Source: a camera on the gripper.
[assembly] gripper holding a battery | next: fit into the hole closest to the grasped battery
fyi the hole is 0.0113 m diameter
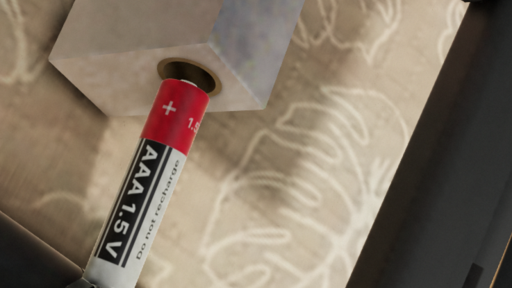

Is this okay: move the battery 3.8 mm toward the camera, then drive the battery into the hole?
Not yet. That move goes the wrong way. Tilt the battery's tail end 14° toward the camera, pivoting on its leading end. Shift the battery 3.8 mm away from the camera. Then slide it straight in.
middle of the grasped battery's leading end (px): [188, 83]
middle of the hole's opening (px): [189, 77]
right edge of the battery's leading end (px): [212, 92]
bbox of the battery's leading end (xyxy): [165, 72, 212, 94]
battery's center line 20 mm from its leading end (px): [151, 175]
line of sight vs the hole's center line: 61°
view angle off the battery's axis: 75°
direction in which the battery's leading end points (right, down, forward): [0.38, -0.92, 0.08]
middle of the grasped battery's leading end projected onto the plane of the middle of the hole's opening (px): [194, 69]
